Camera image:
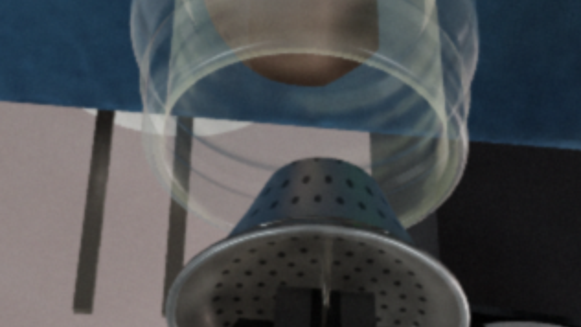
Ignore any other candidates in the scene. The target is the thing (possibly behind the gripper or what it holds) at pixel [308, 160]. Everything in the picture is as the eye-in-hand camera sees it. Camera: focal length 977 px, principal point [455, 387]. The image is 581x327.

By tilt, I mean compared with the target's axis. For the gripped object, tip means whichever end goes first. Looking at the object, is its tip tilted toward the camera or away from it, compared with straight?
away

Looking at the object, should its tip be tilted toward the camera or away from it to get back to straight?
toward

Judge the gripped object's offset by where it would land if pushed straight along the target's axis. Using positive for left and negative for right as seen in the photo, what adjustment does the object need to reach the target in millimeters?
+2.5 mm

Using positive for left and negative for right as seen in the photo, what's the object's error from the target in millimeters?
-2.5 mm
